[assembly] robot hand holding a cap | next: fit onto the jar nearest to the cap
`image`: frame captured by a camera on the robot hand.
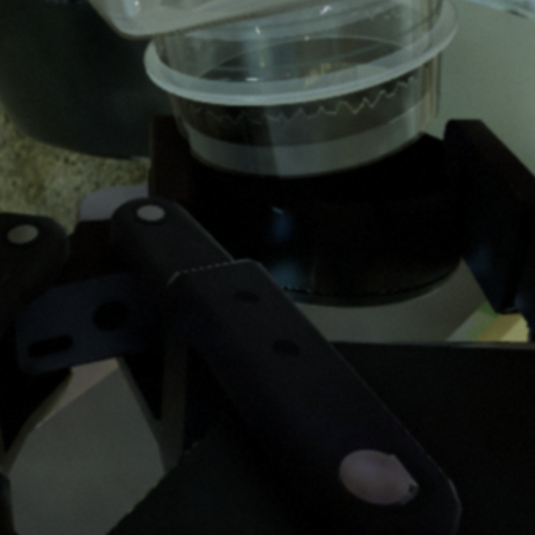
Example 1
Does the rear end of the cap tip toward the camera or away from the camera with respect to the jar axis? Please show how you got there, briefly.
Leading end at x=324, y=150
10 mm back along its center line: x=320, y=198
If it were straight, that would be at x=330, y=194
The difference has a component of 4.6 px toward the camera
At about 2.69 px/mm, that's 4.6 / 2.69 = 1.7 mm
Its rear end leans asin(1.7 / 10) = 10° that way, so its leading end points away from the camera
=> Toward
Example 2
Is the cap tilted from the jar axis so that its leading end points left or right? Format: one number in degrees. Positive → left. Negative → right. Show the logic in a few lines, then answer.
Leading end at x=324, y=150
10 mm back along its center line: x=320, y=198
If it were straight, that would be at x=330, y=194
The difference has a component of 10.3 px left
At about 5.15 px/mm, that's 10.3 / 5.15 = 2.0 mm
Its rear end leans asin(2.0 / 10) = 12° that way, so its leading end points right
=> -12
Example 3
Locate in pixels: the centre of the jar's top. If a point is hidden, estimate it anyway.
x=305, y=112
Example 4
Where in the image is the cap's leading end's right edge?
x=471, y=160
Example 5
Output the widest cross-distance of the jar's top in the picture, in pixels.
261 px
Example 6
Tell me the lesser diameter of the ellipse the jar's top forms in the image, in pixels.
114 px
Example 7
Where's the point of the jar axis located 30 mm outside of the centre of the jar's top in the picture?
x=322, y=241
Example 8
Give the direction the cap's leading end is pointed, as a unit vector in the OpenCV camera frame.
[0.02, -0.95, -0.32]
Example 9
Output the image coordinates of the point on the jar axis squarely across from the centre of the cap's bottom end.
x=310, y=149
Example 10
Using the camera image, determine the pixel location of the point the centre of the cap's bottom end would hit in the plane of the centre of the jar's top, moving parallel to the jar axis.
x=320, y=113
